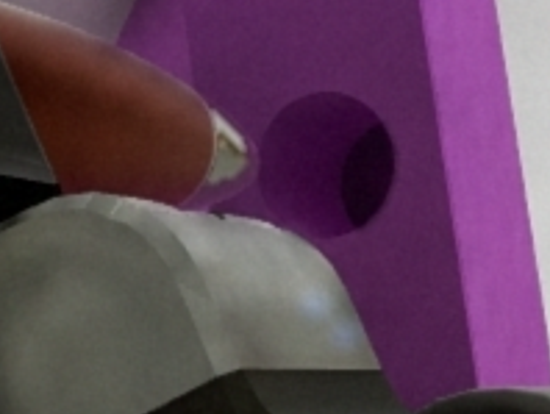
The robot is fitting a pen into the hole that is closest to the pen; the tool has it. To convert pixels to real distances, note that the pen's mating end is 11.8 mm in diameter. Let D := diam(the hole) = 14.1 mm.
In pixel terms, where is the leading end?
[240, 165]
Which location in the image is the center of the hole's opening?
[324, 164]
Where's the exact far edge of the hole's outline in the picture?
[258, 149]
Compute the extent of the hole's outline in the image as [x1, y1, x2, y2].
[257, 91, 394, 238]
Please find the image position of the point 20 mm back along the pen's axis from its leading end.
[128, 136]
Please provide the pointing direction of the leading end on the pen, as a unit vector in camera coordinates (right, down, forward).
[0.47, 0.12, 0.88]
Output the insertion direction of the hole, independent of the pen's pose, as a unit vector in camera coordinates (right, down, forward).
[0.46, 0.10, 0.88]
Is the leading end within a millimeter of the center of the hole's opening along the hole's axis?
no
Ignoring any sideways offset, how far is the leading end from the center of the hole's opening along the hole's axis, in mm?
32.1 mm
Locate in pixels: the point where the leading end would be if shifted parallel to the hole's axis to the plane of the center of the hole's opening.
[374, 194]
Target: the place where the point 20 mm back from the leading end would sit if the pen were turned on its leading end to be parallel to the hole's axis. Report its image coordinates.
[131, 140]
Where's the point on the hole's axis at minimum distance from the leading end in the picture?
[183, 130]
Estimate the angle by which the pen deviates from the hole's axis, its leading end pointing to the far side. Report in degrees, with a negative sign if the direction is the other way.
-1
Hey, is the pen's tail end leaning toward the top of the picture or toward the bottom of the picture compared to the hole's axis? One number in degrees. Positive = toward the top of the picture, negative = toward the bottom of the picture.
1
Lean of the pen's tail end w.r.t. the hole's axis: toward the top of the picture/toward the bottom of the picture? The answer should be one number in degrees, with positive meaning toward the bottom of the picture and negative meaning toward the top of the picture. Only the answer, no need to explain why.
-1
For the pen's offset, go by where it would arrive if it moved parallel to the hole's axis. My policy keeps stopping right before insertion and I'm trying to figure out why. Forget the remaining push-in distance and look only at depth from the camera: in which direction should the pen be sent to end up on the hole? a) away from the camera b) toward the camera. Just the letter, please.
a
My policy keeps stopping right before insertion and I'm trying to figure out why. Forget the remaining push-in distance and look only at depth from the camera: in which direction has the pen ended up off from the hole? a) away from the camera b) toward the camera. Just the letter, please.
b
